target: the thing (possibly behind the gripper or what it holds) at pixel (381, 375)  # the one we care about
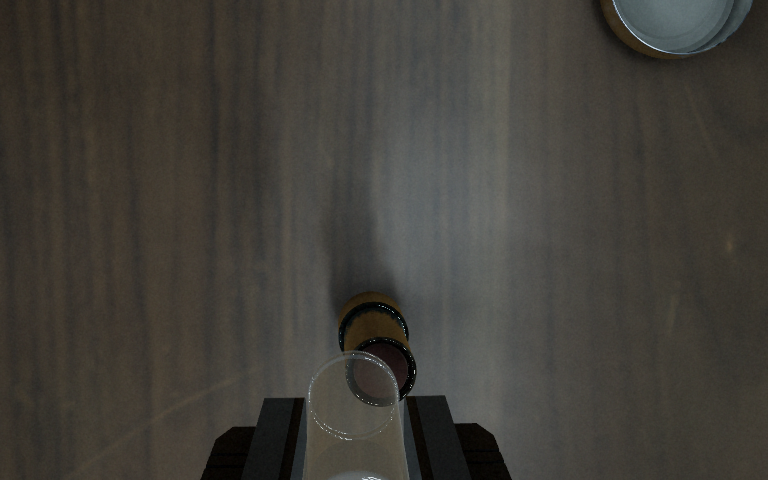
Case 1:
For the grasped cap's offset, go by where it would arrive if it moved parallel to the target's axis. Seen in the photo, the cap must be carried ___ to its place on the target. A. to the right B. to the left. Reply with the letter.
A

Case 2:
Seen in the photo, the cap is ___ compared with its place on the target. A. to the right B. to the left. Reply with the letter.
B

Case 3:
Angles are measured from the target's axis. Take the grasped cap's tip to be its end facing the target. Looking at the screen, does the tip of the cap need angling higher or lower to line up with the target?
Lower

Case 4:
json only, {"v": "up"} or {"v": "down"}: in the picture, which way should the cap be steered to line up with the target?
{"v": "up"}
